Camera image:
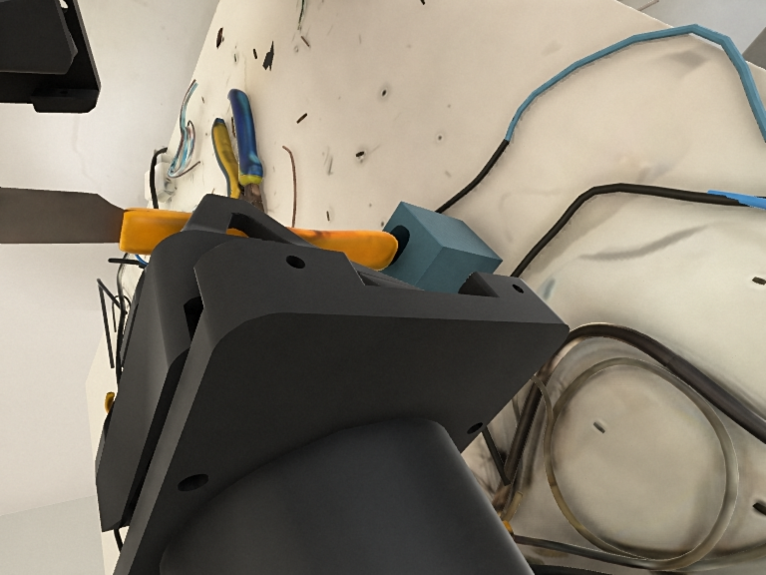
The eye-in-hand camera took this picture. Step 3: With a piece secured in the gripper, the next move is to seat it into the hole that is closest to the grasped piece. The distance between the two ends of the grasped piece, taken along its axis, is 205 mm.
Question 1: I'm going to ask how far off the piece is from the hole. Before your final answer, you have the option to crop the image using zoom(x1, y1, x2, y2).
zoom(300, 190, 430, 320)
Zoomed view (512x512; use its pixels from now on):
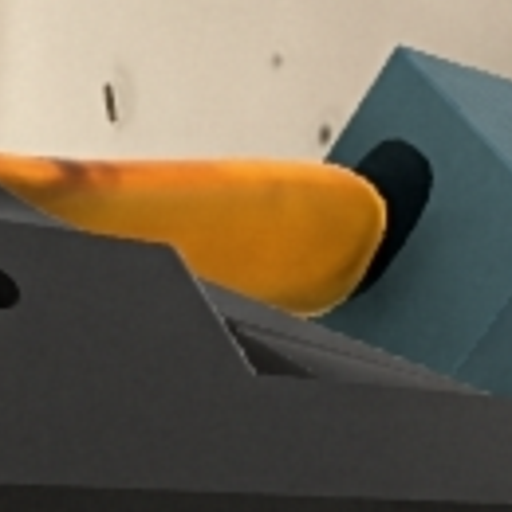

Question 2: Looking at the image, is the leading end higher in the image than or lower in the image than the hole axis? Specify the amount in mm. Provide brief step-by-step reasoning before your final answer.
Leading end at (357, 246), hole at (369, 219)
Gap along the axis ≈ 1.3 mm
Pushed straight in, it lands at (365, 247)
Its miss has a component of 28.5 px down in the image
Scale that way ≈ 8.99 px/mm
Offset = 28.5 / 8.99 = 3.2 mm
=> lower, 3.2 mm

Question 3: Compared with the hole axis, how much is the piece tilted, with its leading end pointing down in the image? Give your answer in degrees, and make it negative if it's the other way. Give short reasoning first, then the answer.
Leading end at (357, 246)
30 mm back along its center line: (134, 229)
If it were straight, that would be at (144, 205)
The difference has a component of 26.3 px down in the image
At about 10.1 px/mm, that's 26.3 / 10.1 = 2.6 mm
Its tail end leans asin(2.6 / 30) = 5° that way, so its leading end points up in the image
=> -5
